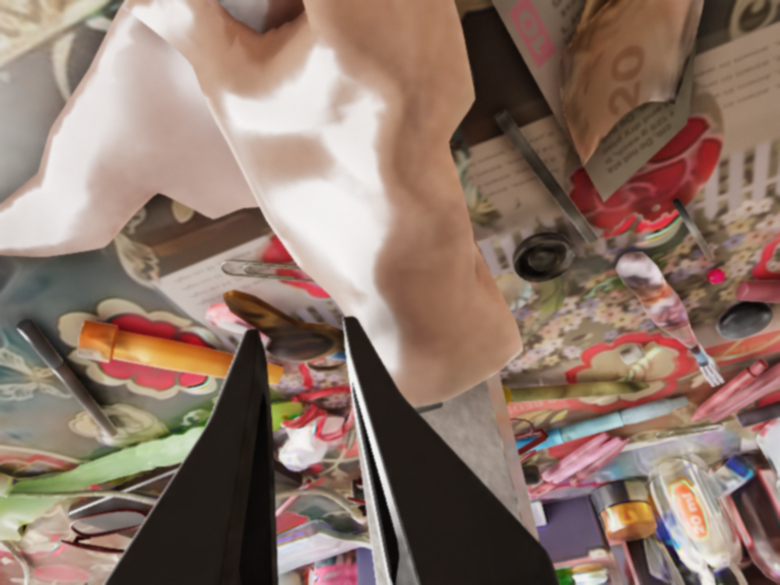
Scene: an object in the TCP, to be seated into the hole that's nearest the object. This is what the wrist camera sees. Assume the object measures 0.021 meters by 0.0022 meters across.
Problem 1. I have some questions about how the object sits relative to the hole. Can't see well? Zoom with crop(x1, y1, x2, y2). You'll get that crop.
crop(170, 200, 540, 570)
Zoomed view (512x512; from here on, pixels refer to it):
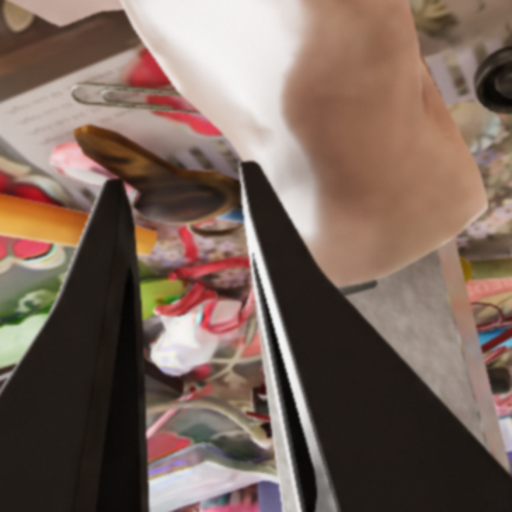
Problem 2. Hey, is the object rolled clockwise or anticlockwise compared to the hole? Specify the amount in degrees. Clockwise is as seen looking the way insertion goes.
Anticlockwise, 1°
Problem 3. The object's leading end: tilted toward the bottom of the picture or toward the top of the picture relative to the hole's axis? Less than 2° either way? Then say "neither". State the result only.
neither
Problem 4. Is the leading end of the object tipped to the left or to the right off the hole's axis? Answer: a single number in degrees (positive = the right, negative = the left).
1
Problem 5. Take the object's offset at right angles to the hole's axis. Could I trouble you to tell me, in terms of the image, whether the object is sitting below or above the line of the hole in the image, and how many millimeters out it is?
Above, 2.3 mm
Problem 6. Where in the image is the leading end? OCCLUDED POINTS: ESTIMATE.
[240, 230]
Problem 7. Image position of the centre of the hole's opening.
[339, 291]
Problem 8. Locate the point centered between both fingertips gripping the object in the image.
[184, 189]
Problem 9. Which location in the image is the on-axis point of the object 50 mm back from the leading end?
[101, 143]
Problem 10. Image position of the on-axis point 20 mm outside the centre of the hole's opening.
[314, 275]
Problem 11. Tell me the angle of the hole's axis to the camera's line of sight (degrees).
22°
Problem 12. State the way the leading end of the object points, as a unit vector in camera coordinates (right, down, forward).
[0.37, 0.39, 0.85]
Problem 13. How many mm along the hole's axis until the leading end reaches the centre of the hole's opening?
54.9 mm
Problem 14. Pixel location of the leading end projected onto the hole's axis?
[258, 238]
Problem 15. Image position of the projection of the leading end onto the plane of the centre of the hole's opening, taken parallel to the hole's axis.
[324, 284]
